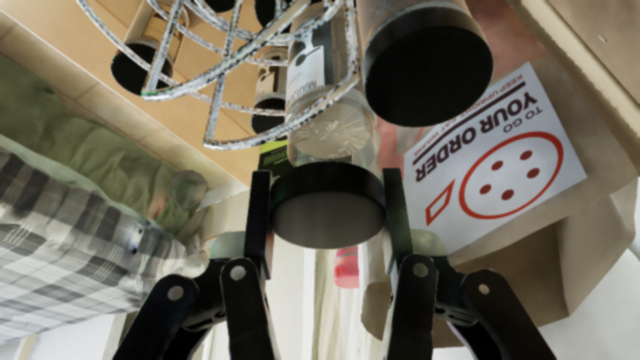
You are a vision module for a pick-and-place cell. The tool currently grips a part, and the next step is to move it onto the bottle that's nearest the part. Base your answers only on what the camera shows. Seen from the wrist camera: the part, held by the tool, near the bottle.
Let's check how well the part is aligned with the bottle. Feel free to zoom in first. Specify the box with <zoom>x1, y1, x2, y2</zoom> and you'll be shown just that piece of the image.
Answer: <zoom>210, 70, 440, 300</zoom>
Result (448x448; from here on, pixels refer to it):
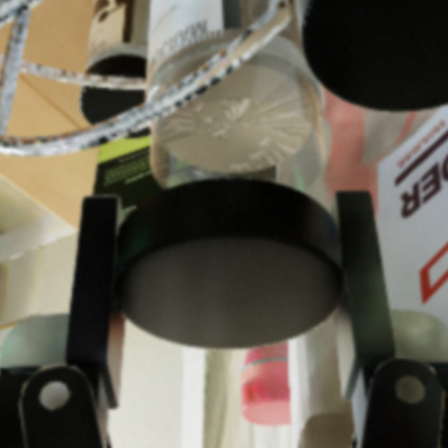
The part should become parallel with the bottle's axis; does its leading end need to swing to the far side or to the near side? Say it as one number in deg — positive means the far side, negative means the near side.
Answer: 0
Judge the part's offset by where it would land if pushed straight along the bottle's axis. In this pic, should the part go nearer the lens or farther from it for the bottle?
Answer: Farther
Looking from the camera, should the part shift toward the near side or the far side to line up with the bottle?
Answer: Far side
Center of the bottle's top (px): [235, 123]
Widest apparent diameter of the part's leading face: 223 px
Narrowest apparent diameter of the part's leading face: 125 px
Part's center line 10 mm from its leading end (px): [228, 289]
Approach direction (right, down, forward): [-0.01, -0.81, 0.59]
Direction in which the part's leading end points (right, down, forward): [-0.01, -0.80, 0.60]
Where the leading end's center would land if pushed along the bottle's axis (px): [223, 115]
